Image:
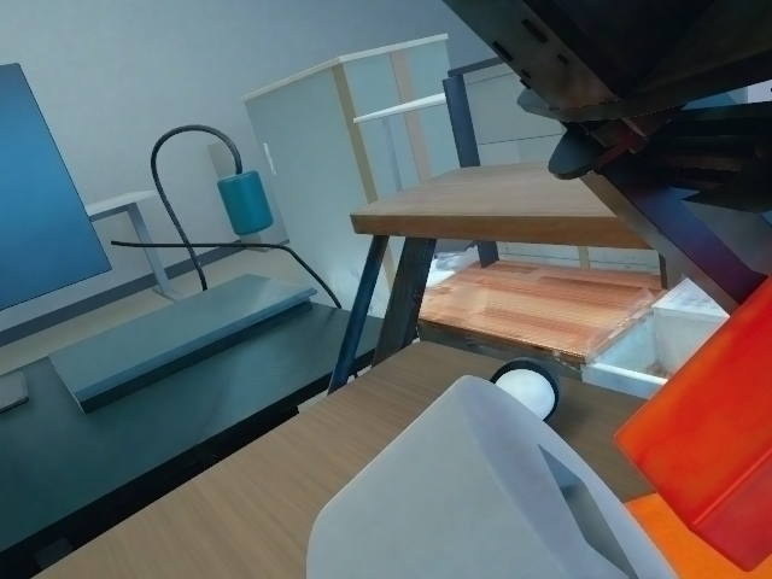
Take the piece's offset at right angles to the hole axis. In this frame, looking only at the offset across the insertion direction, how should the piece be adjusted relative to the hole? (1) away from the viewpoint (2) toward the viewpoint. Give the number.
1
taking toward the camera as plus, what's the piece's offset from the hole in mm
+20.2 mm
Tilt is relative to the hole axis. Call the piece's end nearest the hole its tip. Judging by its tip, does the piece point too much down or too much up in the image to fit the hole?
down
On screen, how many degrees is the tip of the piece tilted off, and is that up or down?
5°, down
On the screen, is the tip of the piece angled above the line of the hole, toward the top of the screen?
No
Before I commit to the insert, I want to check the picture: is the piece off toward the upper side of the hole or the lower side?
It's off toward the lower side in the picture.
